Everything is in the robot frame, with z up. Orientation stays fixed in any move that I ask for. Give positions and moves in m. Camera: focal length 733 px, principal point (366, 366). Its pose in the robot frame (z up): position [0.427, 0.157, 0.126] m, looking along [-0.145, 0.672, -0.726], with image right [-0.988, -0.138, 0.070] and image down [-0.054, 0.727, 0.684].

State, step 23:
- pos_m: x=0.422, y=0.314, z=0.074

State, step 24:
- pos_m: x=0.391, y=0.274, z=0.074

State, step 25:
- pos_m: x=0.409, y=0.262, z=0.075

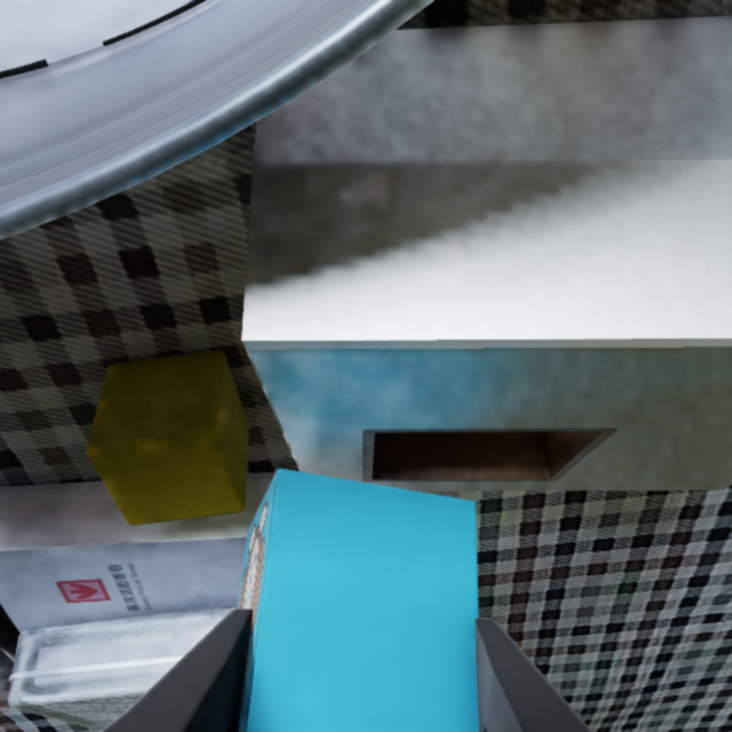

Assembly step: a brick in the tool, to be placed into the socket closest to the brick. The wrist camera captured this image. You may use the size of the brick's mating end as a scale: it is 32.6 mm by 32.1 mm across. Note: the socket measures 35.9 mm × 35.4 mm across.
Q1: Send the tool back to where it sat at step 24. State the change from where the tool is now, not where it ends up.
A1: x=-0.018, y=0.012, z=-0.001
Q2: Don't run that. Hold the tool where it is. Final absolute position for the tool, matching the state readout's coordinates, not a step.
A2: x=0.409, y=0.262, z=0.075
